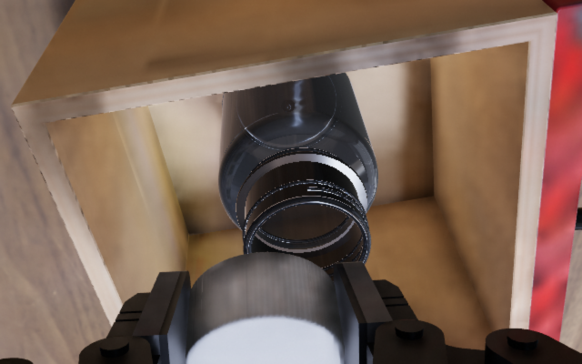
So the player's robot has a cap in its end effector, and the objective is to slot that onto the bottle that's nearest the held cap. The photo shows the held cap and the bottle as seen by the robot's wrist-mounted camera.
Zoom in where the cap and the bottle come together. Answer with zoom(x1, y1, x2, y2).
zoom(90, 44, 410, 364)
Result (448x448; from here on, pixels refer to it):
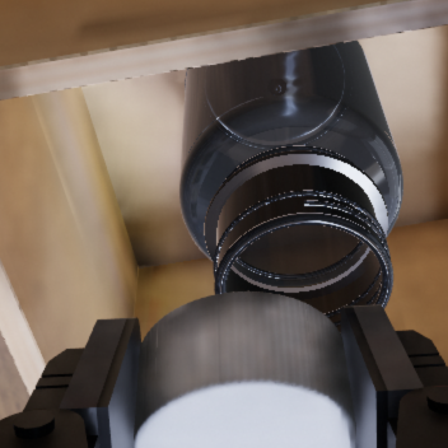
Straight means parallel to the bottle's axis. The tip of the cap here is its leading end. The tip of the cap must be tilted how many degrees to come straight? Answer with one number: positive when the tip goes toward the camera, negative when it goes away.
-6°
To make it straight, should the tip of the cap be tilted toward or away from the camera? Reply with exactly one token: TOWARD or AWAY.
AWAY
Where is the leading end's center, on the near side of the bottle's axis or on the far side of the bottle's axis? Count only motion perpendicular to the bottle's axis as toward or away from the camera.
far side
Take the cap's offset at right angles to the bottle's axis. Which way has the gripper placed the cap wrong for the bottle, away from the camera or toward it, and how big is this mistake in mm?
Away from the camera, 7.5 mm.
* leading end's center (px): [242, 361]
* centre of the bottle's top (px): [304, 290]
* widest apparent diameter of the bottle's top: 182 px
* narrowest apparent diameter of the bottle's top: 137 px
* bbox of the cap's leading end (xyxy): [137, 290, 345, 422]
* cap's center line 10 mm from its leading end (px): [244, 408]
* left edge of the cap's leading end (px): [138, 370]
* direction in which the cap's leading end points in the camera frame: [-0.07, -0.66, 0.75]
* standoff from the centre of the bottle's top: 8.8 mm
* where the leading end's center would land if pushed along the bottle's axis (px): [240, 326]
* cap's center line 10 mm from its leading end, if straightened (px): [244, 404]
